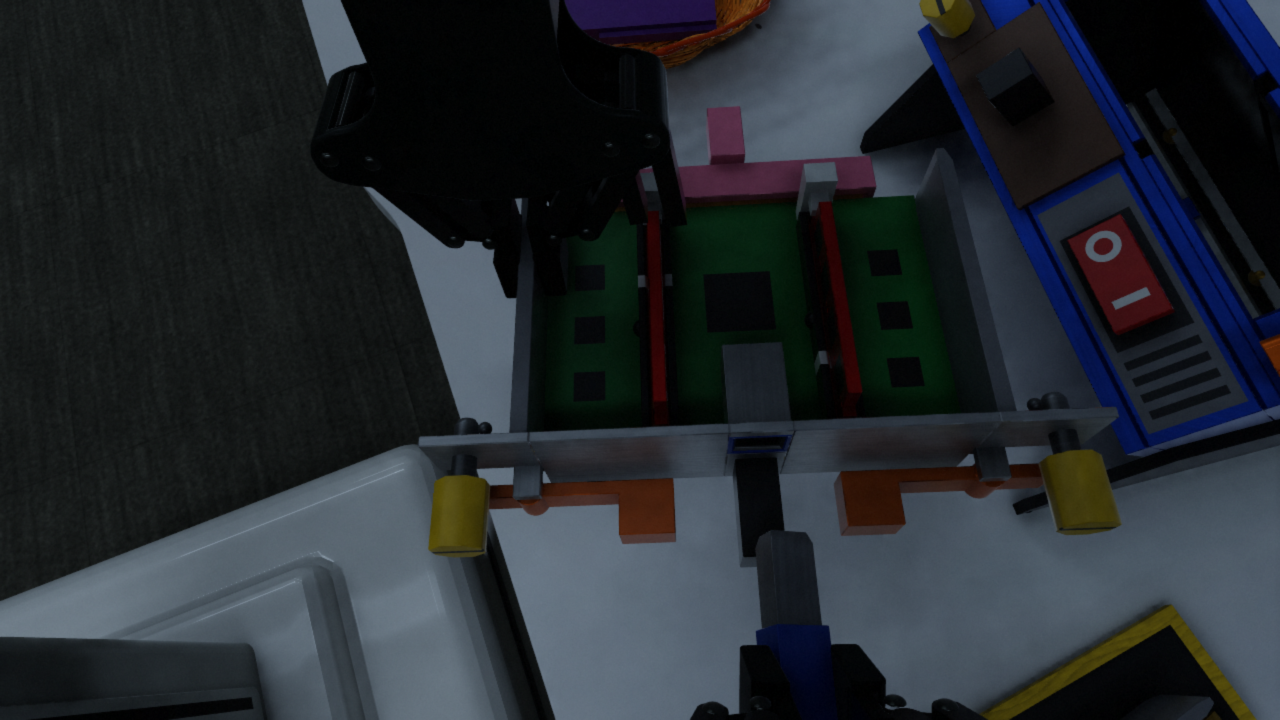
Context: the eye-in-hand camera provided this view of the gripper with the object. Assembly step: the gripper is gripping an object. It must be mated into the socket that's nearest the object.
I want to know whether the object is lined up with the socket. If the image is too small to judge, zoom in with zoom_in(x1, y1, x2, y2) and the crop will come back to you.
zoom_in(570, 280, 1010, 720)
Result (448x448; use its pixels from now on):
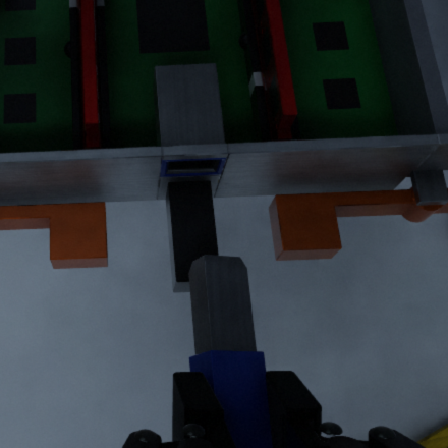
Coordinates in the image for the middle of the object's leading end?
(216, 258)
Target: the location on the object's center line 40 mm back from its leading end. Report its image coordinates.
(233, 431)
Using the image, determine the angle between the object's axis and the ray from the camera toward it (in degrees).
77°
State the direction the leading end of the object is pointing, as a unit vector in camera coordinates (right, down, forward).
[-0.01, -0.90, 0.45]
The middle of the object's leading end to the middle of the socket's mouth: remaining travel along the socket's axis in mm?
25 mm
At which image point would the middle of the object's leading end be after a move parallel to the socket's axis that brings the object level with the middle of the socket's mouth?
(207, 164)
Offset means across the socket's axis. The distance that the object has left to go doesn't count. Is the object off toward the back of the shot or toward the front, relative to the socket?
Toward the front
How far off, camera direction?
2 mm too close to the camera.
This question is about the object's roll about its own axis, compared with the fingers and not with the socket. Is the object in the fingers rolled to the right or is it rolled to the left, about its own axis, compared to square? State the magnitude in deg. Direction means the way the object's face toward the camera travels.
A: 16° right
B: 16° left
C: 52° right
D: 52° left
A
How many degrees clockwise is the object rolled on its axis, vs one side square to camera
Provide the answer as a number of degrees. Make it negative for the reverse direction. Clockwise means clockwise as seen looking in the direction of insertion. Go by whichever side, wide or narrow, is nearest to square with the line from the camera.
28
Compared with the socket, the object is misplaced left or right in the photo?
Right
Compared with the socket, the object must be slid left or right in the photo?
Left
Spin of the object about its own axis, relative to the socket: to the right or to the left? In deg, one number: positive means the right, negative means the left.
21
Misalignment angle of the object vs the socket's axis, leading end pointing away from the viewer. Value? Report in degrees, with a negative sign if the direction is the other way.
1
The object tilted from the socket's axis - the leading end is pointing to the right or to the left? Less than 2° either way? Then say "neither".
neither
